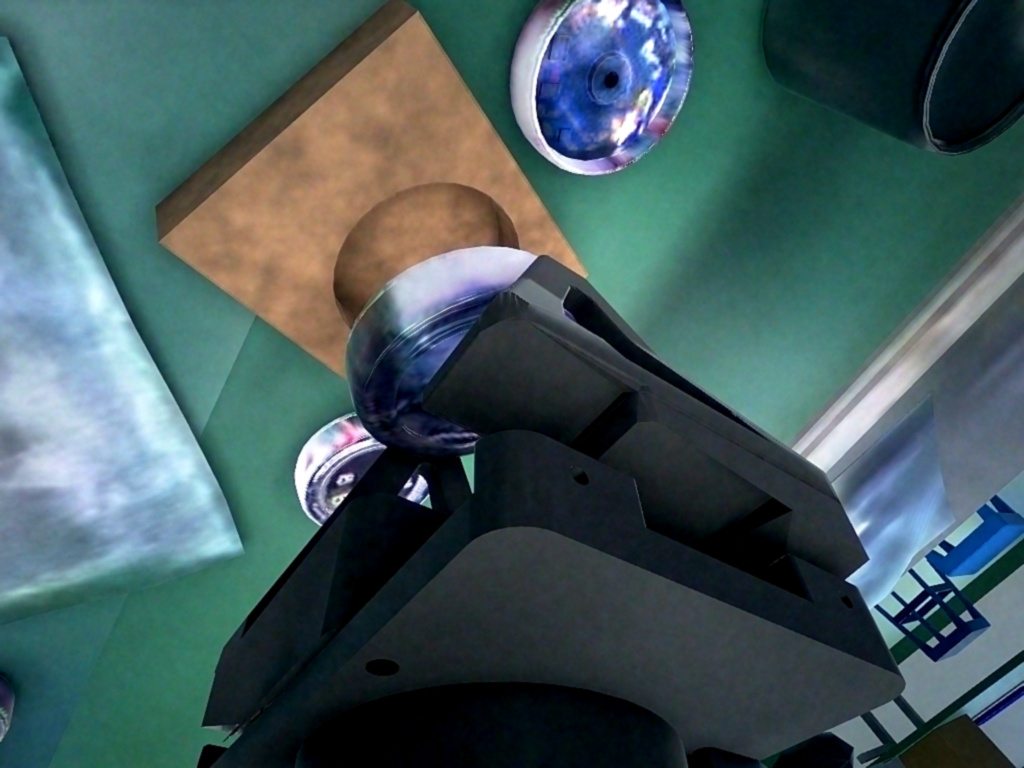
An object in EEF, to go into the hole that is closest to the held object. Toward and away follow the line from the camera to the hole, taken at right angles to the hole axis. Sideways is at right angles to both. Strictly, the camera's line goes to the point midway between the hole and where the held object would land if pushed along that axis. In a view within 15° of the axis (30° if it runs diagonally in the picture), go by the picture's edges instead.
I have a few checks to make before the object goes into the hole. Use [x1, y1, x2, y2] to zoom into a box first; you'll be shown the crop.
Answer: [120, 0, 740, 620]
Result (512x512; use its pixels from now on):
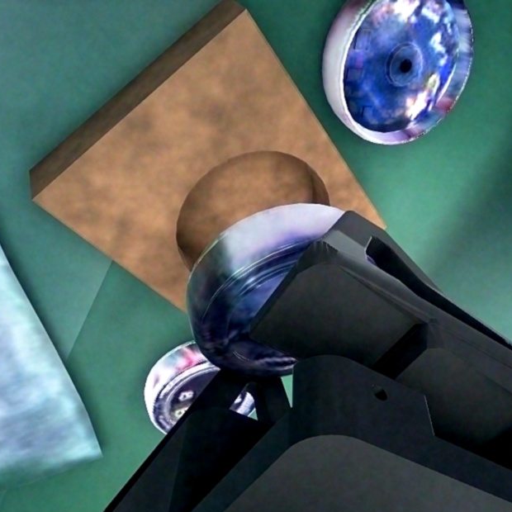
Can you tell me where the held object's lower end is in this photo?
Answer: [284, 280]
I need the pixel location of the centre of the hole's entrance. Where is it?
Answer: [257, 228]
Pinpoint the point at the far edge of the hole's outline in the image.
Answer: [289, 278]
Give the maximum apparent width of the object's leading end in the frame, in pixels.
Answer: 193 px
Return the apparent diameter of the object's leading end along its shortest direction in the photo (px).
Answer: 128 px
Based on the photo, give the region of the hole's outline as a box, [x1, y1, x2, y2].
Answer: [176, 151, 329, 293]
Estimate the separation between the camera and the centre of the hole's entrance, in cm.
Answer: 22.8 cm
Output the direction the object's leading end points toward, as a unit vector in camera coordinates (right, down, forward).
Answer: [-0.32, -0.74, 0.59]
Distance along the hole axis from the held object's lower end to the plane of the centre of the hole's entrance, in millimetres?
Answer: 55.9 mm
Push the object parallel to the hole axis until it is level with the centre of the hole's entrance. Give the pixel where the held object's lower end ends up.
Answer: [233, 200]
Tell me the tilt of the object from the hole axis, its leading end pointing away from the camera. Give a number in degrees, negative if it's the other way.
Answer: -6
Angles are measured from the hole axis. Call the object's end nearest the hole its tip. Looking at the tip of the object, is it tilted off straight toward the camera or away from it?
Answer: Toward
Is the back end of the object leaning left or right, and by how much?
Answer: Left, 8°
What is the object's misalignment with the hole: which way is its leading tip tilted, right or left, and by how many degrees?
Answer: Right, 8 degrees
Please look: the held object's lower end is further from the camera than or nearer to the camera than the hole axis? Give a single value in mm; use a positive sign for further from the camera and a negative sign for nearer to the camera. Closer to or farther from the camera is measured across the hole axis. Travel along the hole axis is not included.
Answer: -17.3
